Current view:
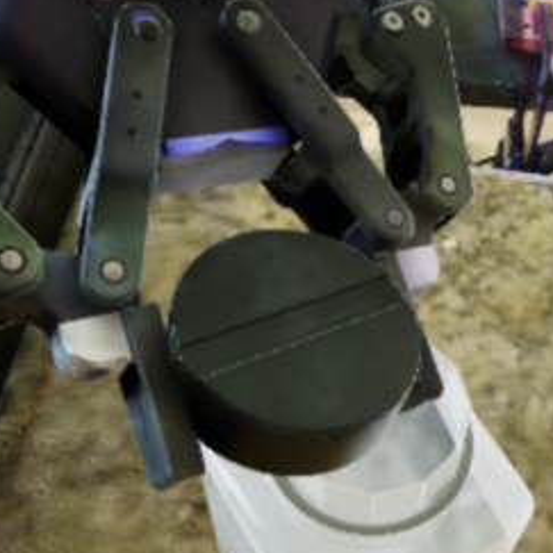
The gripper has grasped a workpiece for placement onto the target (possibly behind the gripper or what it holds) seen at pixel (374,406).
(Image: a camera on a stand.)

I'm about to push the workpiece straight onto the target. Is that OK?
No. Swing the workpiece's upper end 11.9° left and 6.5° toward the camera, pivoting on its lower end. Shift the workpiece 21.9 mm right. Then push it straight on.
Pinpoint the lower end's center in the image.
(284, 372)
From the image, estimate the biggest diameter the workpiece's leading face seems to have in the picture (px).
241 px
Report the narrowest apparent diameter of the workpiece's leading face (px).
192 px
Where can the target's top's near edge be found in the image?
(372, 499)
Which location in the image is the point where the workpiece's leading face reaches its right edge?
(398, 391)
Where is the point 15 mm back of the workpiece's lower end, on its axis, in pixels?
(297, 333)
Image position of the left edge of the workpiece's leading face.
(162, 351)
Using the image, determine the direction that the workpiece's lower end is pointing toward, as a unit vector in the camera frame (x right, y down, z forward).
[-0.32, 0.58, 0.75]
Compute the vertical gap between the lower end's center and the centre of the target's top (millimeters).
15.9 mm
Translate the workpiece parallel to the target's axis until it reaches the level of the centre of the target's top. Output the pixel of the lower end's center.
(285, 403)
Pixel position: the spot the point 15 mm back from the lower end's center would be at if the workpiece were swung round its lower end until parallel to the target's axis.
(282, 338)
